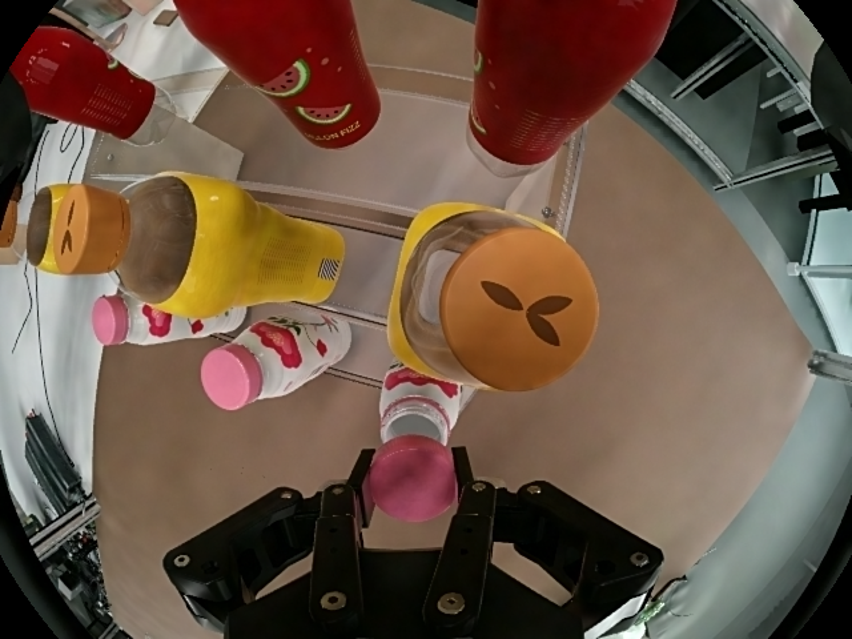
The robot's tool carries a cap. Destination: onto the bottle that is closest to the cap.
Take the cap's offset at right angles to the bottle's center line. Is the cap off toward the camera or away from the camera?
away from the camera
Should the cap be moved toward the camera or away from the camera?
toward the camera
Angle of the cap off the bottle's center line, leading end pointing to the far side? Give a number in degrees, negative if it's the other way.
5
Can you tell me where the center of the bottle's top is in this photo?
(413,439)
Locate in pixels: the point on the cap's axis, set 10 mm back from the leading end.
(412,485)
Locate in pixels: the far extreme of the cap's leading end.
(407,510)
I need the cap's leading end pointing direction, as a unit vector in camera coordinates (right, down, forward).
[0.01, -0.01, 1.00]
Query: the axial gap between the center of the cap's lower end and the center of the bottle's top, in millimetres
33.1
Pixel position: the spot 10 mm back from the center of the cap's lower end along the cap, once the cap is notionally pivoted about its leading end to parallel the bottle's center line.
(411,486)
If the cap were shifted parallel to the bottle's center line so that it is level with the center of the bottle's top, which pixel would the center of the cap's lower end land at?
(418,443)
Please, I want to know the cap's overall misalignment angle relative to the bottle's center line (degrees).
6
